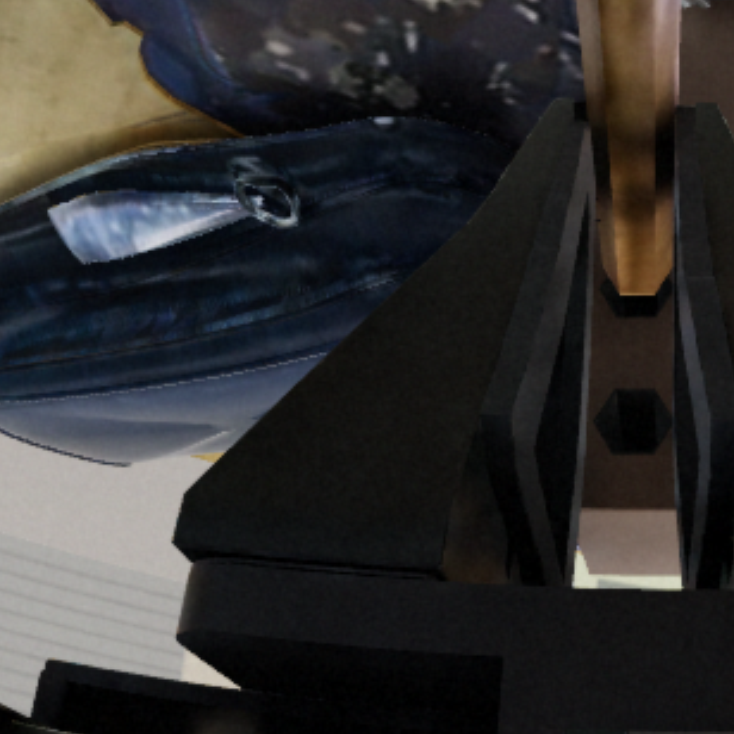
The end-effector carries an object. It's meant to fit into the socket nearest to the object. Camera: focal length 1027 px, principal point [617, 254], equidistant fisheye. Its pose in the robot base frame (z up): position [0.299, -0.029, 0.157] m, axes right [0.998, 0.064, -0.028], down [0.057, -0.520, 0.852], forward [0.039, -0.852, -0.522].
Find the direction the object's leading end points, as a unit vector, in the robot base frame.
[0.10, -0.99, -0.08]
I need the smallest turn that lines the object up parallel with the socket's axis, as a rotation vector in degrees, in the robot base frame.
[-5, -1, 1]
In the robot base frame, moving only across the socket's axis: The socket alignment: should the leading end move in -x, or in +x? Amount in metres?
-x, 0.0005 m
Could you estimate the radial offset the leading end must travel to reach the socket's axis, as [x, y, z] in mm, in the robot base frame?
[-0.5, -0.1, -2.4]
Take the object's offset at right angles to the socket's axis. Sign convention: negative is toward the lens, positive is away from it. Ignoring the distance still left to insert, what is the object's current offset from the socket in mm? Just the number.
-2.4
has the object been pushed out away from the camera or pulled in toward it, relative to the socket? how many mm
pulled in toward the camera, 2.4 mm
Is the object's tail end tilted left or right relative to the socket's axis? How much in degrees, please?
right, 1°
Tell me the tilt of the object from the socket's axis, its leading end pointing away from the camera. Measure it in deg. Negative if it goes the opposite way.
5
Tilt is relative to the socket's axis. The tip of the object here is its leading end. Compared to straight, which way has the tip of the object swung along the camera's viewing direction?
Away from the camera
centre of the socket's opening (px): [637, 288]
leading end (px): [637, 271]
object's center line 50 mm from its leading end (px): [628, 87]
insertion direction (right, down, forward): [0.06, 0.52, 0.85]
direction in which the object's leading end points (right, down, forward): [0.04, 0.45, 0.89]
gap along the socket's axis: 0.0099 m
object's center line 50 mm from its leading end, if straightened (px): [620, 62]
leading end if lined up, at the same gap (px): [634, 258]
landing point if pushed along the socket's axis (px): [640, 301]
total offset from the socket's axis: 0.0025 m
